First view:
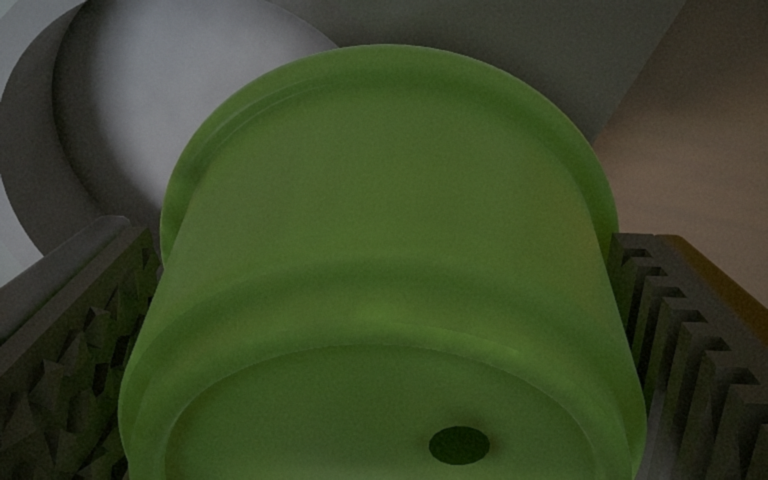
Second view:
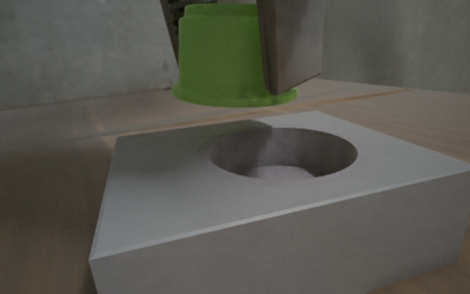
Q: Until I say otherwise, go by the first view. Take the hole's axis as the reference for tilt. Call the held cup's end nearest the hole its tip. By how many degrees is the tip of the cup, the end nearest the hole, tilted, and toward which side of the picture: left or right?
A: 4° to the right

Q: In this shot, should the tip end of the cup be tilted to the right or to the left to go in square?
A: It should be tilted to the left.

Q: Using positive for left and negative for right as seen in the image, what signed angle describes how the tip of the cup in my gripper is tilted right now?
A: -4°

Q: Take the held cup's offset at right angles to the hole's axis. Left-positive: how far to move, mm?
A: 23 mm

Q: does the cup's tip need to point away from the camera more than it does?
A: yes

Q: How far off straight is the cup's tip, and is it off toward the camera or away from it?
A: 3°, toward the camera
